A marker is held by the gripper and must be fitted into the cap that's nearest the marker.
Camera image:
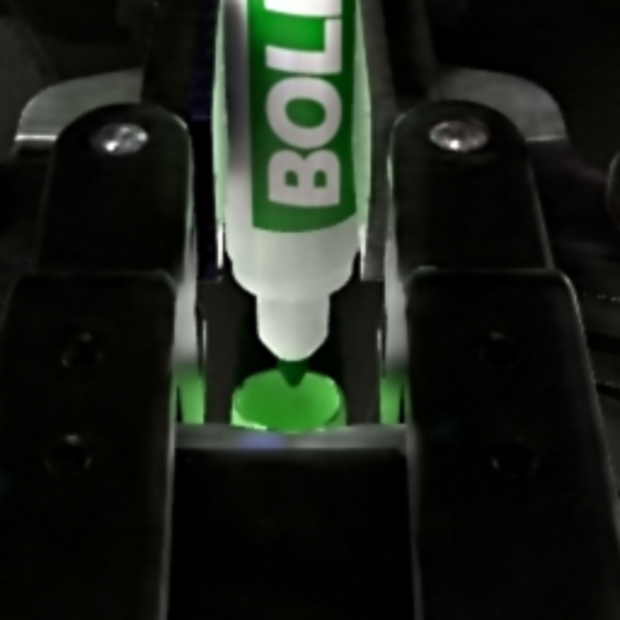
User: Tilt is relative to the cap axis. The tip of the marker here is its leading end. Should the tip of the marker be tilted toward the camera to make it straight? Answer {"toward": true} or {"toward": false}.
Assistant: {"toward": true}
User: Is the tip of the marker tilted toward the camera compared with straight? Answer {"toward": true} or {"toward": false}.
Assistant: {"toward": false}
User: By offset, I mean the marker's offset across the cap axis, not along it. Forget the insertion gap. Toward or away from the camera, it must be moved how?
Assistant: Toward the camera
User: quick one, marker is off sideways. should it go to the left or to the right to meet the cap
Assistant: to the left
